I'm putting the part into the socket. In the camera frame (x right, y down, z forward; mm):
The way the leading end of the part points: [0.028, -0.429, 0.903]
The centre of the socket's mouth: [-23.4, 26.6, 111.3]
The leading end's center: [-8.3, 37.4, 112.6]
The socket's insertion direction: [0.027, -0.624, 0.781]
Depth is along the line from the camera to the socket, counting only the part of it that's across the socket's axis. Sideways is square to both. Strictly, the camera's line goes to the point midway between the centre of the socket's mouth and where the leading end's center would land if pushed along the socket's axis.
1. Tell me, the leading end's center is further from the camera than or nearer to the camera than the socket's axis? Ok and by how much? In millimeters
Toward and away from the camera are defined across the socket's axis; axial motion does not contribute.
6.3 mm further

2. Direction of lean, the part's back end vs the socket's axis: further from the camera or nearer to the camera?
Nearer

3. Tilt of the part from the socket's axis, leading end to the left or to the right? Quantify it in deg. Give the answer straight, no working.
3° right

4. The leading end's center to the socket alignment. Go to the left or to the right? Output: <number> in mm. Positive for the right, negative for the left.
-16.6
